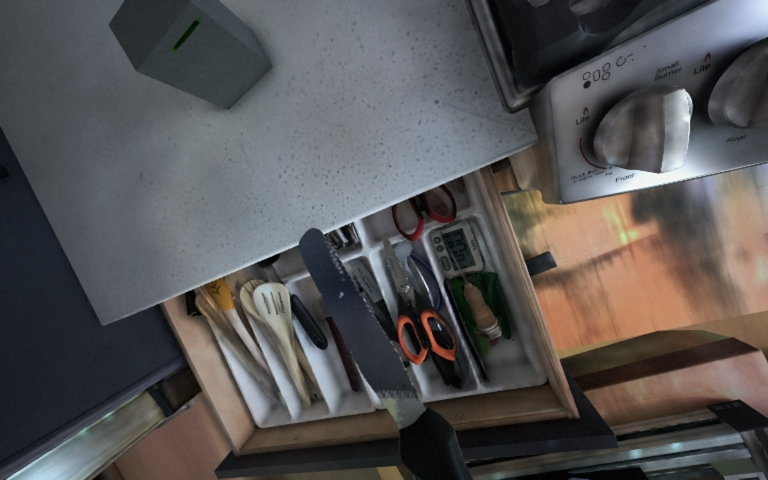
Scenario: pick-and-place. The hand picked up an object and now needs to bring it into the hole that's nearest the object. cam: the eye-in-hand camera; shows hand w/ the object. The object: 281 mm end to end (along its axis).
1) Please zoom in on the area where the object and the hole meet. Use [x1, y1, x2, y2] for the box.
[30, 0, 490, 460]
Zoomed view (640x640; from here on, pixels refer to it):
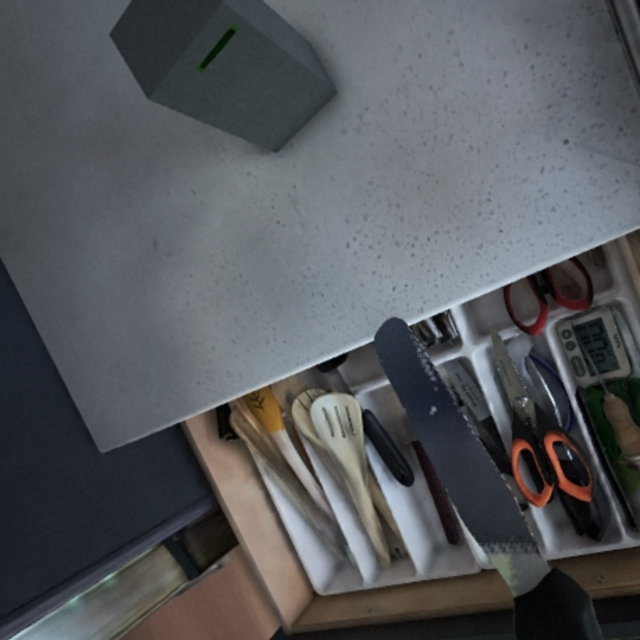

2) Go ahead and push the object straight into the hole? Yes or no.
No. Swing the object's tail end 27° away from the camera, pivoting on its leading end. Shift the object 2 mm left and 5 mm toward the camera. Then slide it straight in.

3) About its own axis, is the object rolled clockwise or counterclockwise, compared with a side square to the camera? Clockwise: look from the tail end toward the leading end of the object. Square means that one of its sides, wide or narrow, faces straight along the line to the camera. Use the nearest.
counterclockwise

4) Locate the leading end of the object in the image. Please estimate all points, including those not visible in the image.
[382, 325]

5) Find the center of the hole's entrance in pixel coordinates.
[217, 49]

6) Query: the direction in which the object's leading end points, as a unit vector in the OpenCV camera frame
[-0.56, -0.73, 0.40]

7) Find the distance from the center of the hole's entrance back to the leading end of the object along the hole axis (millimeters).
177 mm

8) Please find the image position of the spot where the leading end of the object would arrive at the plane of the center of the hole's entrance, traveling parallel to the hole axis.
[225, 56]

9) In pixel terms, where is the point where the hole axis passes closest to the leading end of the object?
[378, 325]

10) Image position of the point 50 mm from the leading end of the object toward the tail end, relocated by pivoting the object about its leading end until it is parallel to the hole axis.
[424, 398]

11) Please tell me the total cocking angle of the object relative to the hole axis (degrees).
27°
